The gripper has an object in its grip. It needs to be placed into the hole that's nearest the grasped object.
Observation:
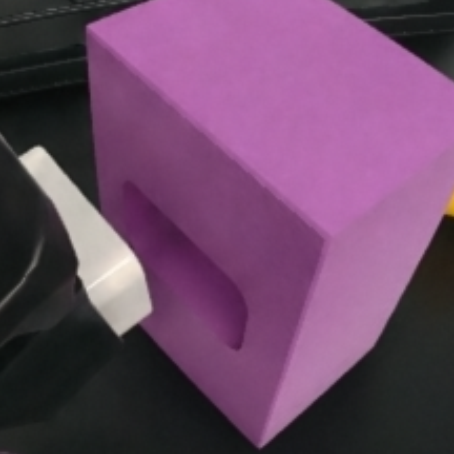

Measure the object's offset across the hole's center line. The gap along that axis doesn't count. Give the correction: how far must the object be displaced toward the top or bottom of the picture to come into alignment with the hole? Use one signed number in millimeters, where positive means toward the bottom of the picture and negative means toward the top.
+19.3 mm
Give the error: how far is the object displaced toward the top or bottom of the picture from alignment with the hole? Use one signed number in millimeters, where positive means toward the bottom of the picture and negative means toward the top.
-19.3 mm
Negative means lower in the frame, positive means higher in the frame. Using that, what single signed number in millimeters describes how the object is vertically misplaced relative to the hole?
+19.3 mm
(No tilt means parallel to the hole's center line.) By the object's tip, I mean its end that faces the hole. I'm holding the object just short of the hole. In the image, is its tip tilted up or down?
Up
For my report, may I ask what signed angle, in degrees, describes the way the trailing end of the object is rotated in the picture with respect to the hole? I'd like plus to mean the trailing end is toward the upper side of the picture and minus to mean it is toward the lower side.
-2°
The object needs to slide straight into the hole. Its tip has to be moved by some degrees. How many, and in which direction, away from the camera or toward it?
5 degrees, away from the camera.
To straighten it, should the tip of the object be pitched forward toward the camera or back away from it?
The tip should be pitched back away from the camera.
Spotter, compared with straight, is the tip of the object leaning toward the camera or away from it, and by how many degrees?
Toward the camera, 5°
